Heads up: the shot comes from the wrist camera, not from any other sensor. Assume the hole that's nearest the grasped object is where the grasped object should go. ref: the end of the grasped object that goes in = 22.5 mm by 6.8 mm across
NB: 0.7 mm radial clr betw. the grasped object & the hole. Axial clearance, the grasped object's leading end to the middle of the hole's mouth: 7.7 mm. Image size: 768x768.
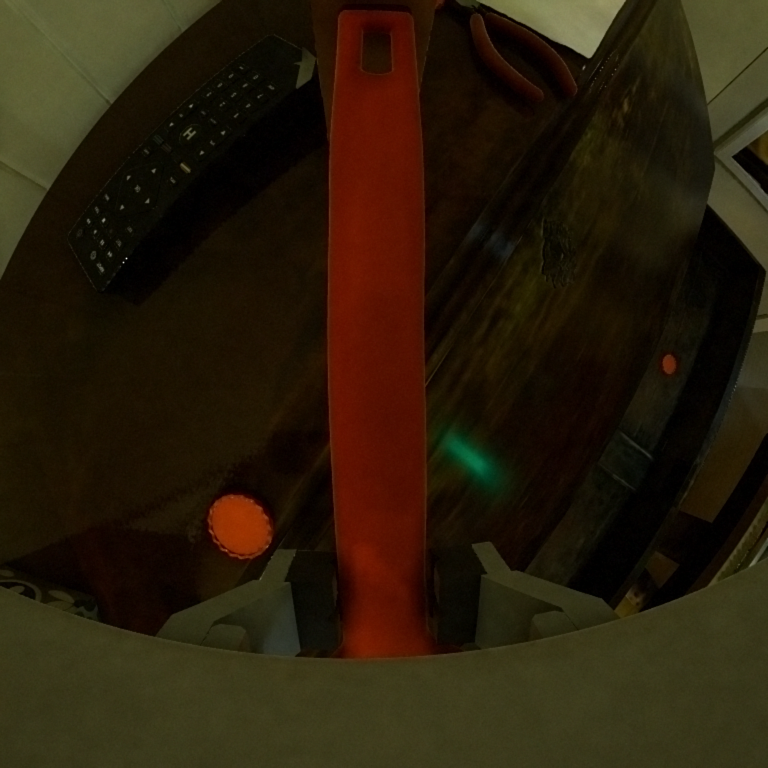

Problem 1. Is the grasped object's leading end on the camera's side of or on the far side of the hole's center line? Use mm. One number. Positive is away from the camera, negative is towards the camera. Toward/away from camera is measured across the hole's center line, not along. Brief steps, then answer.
Leading end at [375, 14], hole at [374, 13]
Gap along the axis ≈ 7.7 mm
Pushed straight in, it lands at [375, 3]
Its miss has a component of 9.9 px towards the camera
Scale that way ≈ 2.24 px/mm
Offset = 9.9 / 2.24 = 4.4 mm
So: -4.4
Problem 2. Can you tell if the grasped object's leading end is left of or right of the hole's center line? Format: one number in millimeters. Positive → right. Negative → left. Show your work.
Leading end at [375, 14], hole at [374, 13]
Gap along the axis ≈ 7.7 mm
Pushed straight in, it lands at [375, 3]
Its miss has a component of 0.9 px right
Scale that way ≈ 3.15 px/mm
Offset = 0.9 / 3.15 = 0.3 mm
So: 0.3
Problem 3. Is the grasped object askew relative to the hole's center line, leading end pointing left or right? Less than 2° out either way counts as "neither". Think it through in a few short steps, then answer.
Leading end at [375, 14]
50 mm back along its center line: [377, 128]
If it were straight, that would be at [378, 126]
The difference has a component of 1.1 px left
At about 4.16 px/mm, that's 1.1 / 4.16 = 0.3 mm
Its back end leans asin(0.3 / 50) = 0° that way
So: neither
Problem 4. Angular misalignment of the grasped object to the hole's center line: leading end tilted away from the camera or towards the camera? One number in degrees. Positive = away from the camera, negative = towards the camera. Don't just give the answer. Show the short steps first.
Leading end at [375, 14]
50 mm back along its center line: [377, 128]
If it were straight, that would be at [378, 126]
The difference has a component of 1.2 px away from the camera
At about 2.43 px/mm, that's 1.2 / 2.43 = 0.5 mm
Its back end leans asin(0.5 / 50) = 1° that way, so its leading end points towards the camera
So: -1
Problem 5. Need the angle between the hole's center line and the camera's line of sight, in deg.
34
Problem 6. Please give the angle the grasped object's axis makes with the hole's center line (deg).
1
